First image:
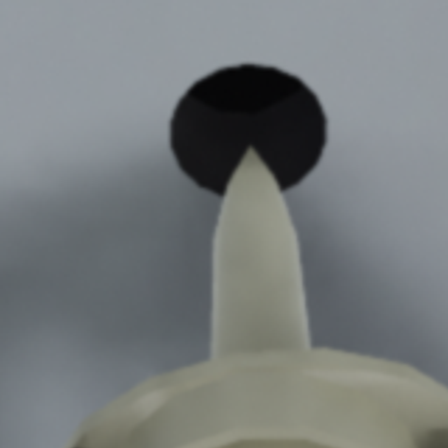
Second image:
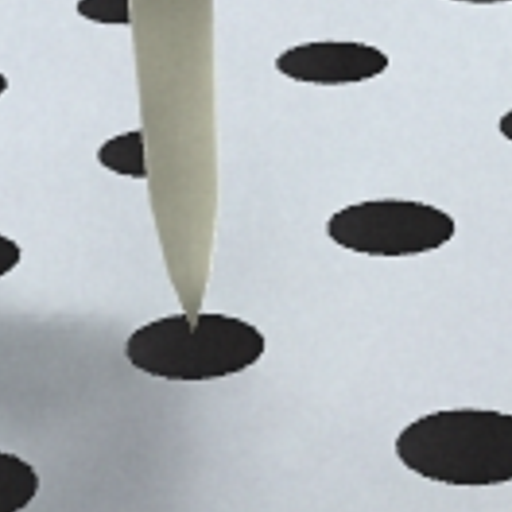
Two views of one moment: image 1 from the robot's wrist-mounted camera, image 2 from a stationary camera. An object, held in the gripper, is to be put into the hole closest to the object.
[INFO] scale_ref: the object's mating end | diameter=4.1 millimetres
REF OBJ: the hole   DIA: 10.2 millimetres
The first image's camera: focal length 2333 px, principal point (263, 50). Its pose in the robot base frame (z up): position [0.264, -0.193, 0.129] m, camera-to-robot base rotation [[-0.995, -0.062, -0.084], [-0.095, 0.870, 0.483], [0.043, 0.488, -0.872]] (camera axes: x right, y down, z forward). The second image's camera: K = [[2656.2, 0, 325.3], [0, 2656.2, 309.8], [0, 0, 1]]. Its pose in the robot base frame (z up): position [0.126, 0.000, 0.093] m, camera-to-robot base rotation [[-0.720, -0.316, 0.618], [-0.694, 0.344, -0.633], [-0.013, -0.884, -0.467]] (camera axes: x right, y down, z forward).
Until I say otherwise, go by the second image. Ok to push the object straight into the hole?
Yes. It's lined up and straight, so push it straight in.

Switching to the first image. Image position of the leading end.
(250, 145)

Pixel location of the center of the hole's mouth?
(248, 132)

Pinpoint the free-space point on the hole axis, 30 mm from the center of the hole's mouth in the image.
(268, 422)

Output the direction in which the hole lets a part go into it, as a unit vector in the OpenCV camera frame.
[-0.04, -0.49, 0.87]

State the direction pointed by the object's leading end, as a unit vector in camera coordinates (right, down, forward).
[-0.03, -0.51, 0.86]

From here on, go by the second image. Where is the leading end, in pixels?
(193, 333)

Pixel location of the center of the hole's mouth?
(195, 345)

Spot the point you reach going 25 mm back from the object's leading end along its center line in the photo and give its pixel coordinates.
(171, 14)

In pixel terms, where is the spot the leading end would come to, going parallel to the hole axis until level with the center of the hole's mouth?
(194, 347)

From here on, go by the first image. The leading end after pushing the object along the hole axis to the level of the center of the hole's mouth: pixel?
(249, 135)
